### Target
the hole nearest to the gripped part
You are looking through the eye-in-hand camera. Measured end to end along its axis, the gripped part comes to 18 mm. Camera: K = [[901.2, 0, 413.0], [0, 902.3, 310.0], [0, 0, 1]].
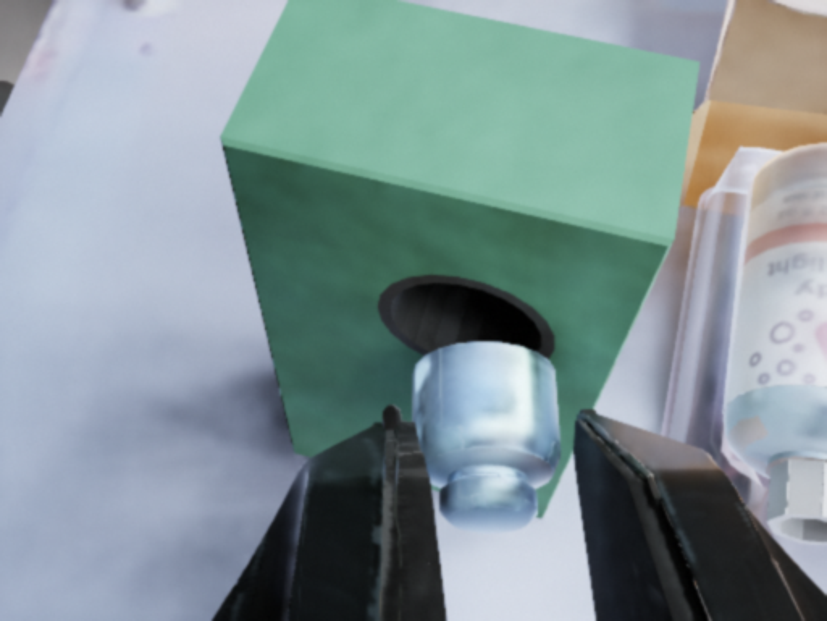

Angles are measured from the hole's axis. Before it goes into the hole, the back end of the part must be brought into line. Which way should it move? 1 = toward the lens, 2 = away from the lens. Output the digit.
2
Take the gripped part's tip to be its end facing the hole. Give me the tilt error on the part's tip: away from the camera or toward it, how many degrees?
Away from the camera, 2°
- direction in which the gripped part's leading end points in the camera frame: [0.01, -0.85, 0.53]
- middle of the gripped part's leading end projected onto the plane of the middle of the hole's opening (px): [491, 345]
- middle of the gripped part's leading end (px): [483, 374]
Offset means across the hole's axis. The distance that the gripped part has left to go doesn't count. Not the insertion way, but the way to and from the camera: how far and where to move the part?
2.5 mm closer to the camera
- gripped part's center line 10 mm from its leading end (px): [486, 450]
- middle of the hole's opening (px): [465, 327]
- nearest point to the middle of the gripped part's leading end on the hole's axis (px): [456, 357]
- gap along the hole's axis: 4.2 mm
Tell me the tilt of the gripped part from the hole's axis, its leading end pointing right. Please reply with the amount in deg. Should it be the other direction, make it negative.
-14
